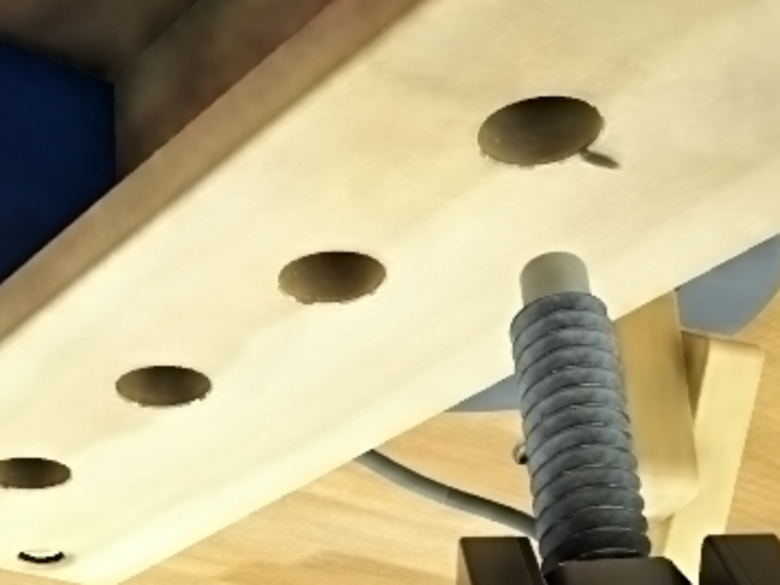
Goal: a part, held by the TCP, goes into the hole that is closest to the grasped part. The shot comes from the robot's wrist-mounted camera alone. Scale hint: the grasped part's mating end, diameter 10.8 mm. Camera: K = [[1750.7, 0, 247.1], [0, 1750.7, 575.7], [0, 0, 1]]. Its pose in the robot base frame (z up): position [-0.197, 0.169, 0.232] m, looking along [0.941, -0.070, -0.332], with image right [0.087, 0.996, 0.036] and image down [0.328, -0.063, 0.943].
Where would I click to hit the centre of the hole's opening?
(539, 133)
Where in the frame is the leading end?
(552, 270)
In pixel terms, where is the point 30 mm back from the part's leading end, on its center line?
(588, 505)
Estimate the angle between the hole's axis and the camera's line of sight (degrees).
57 degrees
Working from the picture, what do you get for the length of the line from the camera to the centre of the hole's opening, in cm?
21.2 cm
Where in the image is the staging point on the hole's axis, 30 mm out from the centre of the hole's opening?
(564, 366)
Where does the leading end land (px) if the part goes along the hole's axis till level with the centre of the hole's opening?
(534, 106)
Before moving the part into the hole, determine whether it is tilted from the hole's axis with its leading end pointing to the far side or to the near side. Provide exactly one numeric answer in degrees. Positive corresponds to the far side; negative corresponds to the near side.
10
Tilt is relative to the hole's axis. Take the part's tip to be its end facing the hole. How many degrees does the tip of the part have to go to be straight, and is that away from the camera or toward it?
10°, toward the camera
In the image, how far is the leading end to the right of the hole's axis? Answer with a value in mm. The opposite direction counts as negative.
0
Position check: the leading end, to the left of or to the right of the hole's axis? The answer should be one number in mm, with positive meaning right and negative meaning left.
0
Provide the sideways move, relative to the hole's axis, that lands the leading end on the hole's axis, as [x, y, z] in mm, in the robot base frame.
[5.6, 0.9, 0.0]
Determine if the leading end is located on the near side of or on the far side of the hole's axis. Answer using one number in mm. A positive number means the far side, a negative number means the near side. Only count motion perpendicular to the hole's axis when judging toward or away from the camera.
-6
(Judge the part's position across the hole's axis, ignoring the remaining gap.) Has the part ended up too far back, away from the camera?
No
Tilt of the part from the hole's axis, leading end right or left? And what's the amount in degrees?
left, 2 degrees
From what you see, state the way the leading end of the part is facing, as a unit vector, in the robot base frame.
[0.17, -0.01, -0.99]
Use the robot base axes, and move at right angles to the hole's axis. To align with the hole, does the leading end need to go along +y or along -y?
+y
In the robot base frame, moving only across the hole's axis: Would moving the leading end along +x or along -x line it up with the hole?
+x
